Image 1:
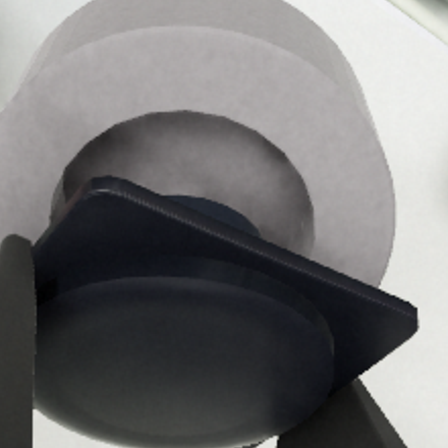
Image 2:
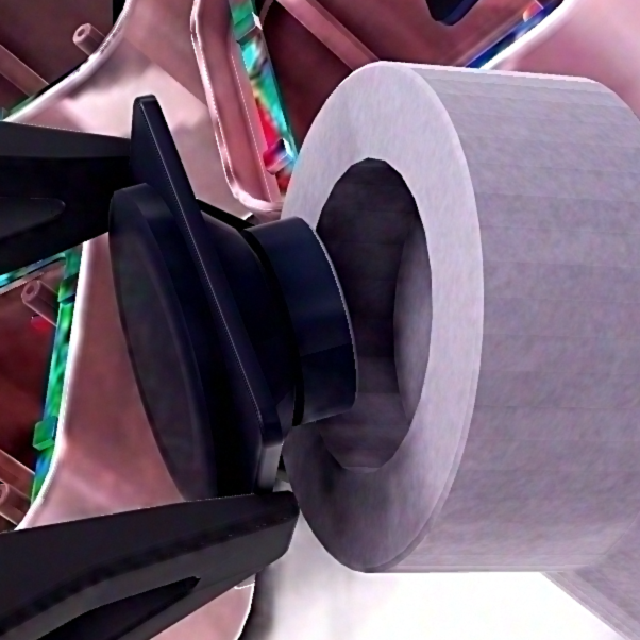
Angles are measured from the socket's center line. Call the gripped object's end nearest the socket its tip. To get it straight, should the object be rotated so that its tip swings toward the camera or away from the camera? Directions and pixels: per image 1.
Away from the camera

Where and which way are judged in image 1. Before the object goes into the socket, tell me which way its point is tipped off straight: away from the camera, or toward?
Toward

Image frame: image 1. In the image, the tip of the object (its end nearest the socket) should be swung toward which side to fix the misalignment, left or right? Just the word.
right
